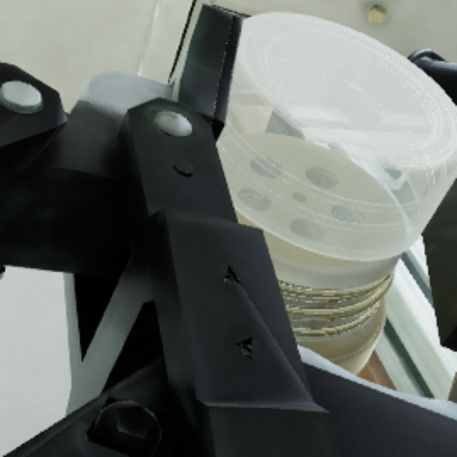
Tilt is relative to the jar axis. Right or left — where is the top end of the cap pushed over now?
It is pushed over to the right.
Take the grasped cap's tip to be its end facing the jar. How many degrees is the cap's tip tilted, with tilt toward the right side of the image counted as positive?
-6°
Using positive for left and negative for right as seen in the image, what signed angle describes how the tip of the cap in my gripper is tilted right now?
6°
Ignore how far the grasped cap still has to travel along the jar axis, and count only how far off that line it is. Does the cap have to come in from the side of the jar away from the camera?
Yes
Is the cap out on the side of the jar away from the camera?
Yes
